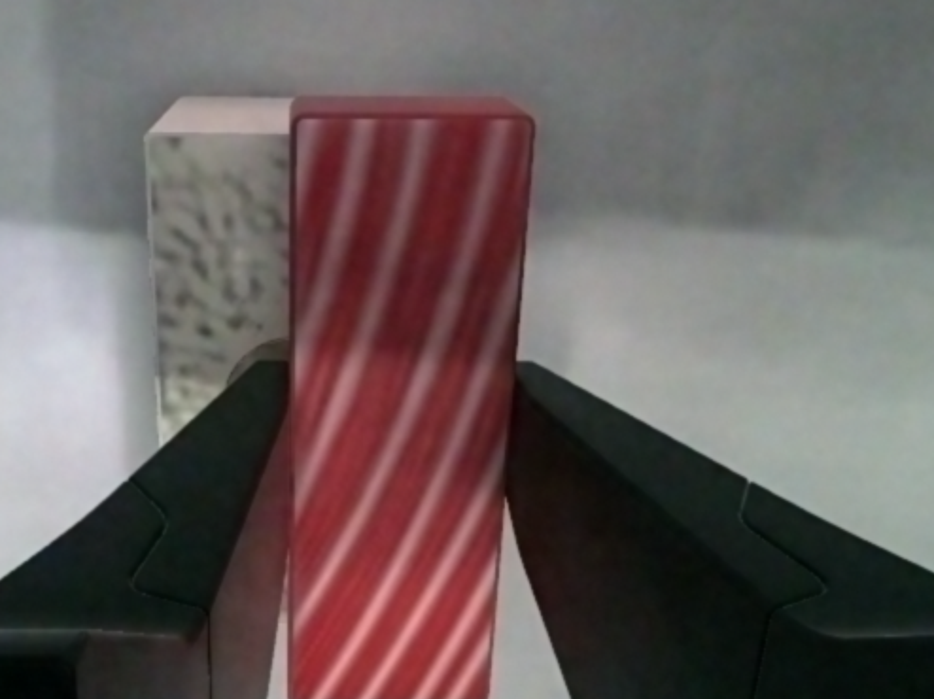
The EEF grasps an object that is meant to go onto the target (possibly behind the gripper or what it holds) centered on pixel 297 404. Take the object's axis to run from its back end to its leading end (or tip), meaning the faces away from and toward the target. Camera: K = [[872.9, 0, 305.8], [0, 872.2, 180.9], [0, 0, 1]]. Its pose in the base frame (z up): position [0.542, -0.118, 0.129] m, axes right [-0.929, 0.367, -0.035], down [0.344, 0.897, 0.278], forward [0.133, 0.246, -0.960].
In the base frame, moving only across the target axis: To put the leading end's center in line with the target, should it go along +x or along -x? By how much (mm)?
+x, 11.6 mm

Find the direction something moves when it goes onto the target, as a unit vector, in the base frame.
[0.00, 0.00, -1.00]

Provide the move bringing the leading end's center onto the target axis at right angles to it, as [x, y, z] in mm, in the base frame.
[11.6, -1.7, 0.0]

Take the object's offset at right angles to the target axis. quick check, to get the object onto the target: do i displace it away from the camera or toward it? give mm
away from the camera, 2.4 mm

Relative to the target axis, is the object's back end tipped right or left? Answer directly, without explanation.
Right

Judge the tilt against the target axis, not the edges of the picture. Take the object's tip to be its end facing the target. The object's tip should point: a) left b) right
b

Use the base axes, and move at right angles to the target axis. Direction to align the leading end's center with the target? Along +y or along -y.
-y
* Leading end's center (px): [389, 393]
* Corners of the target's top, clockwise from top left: [140, 131], [457, 135], [430, 635], [164, 627]
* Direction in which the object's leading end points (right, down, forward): [-0.02, -0.27, 0.96]
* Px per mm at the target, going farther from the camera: 7.0
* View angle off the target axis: 31°
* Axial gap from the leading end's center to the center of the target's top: 1.5 mm
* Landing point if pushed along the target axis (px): [388, 387]
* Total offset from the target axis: 11.8 mm
